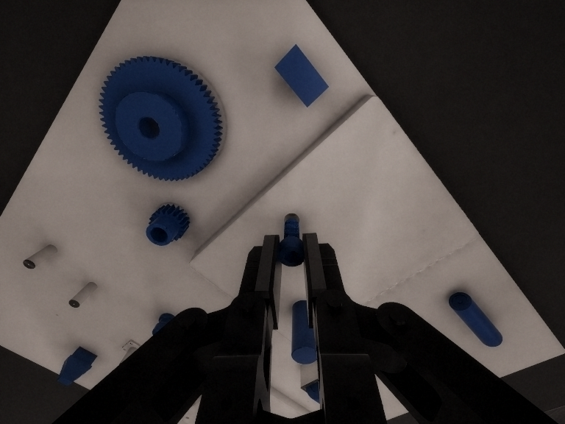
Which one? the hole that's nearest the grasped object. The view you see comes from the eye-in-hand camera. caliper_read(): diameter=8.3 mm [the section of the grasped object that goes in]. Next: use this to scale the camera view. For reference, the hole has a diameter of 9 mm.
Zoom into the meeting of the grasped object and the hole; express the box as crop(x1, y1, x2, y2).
crop(220, 180, 320, 280)
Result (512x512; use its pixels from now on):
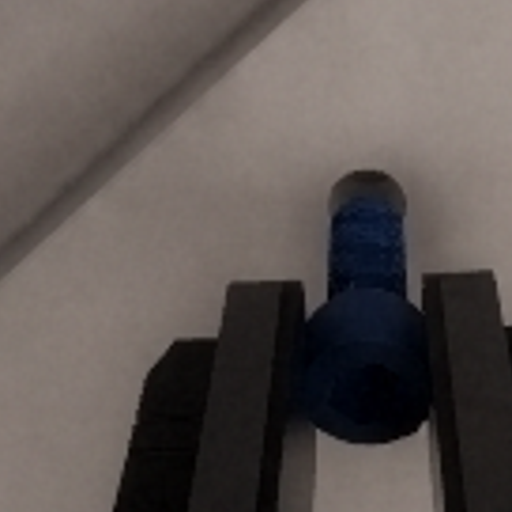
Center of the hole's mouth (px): (366, 205)
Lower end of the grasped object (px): (366, 226)
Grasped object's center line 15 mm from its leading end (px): (365, 307)
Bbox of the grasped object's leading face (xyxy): [330, 194, 403, 256]
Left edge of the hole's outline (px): (328, 203)
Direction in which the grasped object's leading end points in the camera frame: [0.04, -0.51, 0.86]
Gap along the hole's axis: 6 mm
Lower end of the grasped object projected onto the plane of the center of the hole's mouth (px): (367, 199)
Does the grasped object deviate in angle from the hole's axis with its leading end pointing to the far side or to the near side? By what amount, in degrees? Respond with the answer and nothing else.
4.1° to the near side
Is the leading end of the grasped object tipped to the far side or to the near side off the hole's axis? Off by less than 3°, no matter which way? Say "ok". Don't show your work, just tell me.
Near side
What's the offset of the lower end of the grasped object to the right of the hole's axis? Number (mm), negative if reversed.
0
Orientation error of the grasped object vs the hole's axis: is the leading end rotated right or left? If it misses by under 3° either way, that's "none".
none
